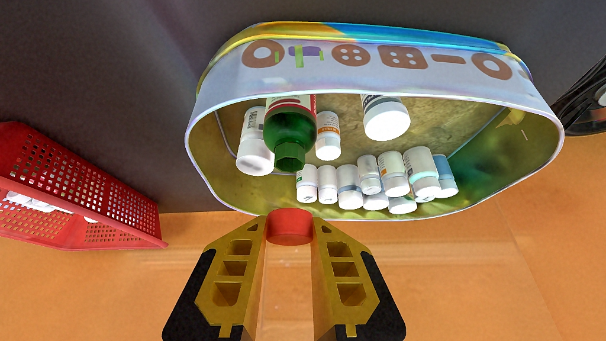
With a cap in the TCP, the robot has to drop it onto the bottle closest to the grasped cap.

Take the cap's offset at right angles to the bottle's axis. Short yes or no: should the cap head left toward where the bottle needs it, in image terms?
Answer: Yes
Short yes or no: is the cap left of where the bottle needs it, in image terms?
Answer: No
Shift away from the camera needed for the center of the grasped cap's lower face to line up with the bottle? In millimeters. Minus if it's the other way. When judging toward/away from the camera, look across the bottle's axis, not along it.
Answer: -0.1
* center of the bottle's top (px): (289, 164)
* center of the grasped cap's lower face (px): (290, 216)
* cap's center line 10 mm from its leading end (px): (290, 232)
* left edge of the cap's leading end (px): (267, 215)
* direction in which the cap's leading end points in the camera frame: [0.00, -0.85, 0.52]
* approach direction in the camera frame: [0.00, -0.85, 0.52]
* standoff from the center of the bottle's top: 36.5 mm
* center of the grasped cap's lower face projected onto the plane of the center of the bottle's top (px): (292, 165)
